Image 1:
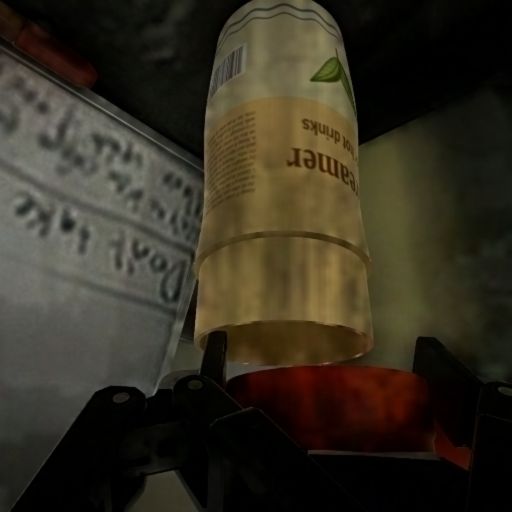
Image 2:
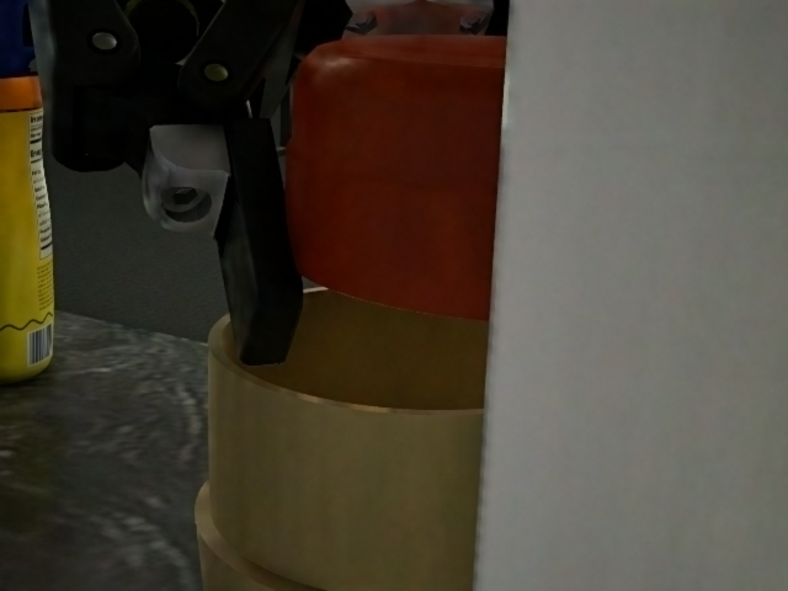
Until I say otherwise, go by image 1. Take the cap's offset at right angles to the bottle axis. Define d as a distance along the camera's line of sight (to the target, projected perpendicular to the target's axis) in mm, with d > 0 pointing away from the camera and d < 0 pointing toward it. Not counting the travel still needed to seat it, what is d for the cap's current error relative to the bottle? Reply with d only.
5.0
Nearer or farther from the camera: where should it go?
nearer
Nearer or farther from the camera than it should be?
farther
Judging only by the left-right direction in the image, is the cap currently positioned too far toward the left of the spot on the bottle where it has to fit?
No
